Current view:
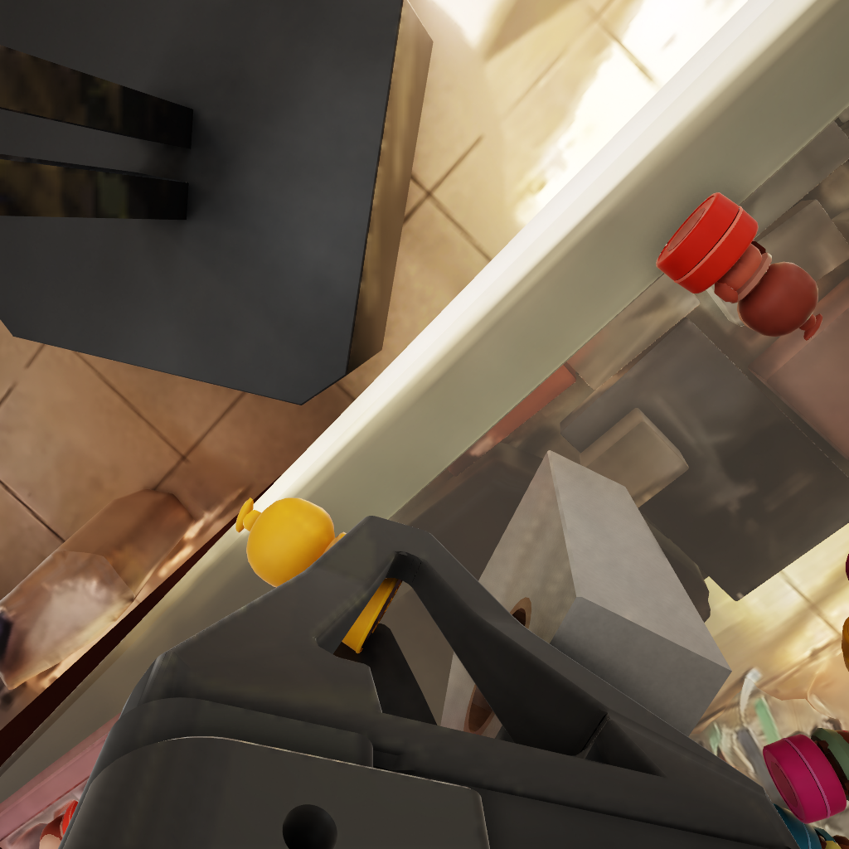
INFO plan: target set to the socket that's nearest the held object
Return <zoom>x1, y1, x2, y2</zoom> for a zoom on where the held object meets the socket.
<zoom>180, 319, 710, 849</zoom>
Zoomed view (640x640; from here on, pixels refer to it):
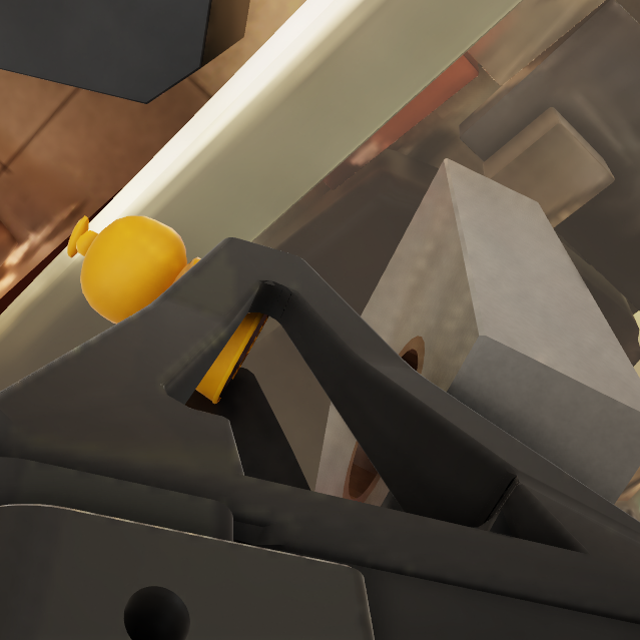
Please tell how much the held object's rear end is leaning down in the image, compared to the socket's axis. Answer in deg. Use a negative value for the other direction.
-4
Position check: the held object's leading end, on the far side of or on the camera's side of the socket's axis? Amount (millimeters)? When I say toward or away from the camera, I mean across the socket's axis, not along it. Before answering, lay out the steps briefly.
Leading end at (252, 341), socket at (382, 421)
Gap along the axis ≈ 25.3 mm
Pushed straight in, it lands at (389, 410)
Its miss has a component of 2.3 px towards the camera
Scale that way ≈ 1.3 px/mm
Offset = 2.3 / 1.3 = 1.8 mm
So: 1.8 mm to the camera's side
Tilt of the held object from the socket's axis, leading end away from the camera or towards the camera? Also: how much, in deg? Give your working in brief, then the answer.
Leading end at (252, 341)
30 mm back along its center line: (101, 250)
If it were straight, that would be at (92, 260)
The difference has a component of 2.4 px away from the camera
At about 1.14 px/mm, that's 2.4 / 1.14 = 2.1 mm
Its rear end leans asin(2.1 / 30) = 4° that way, so its leading end points towards the camera
So: 4° towards
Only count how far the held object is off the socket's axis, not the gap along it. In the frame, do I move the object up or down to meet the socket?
down
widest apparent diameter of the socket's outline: 162 px
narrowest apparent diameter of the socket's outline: 33 px
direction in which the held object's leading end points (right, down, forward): [0.87, 0.48, -0.13]
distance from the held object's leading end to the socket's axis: 2.7 mm
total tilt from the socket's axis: 6°
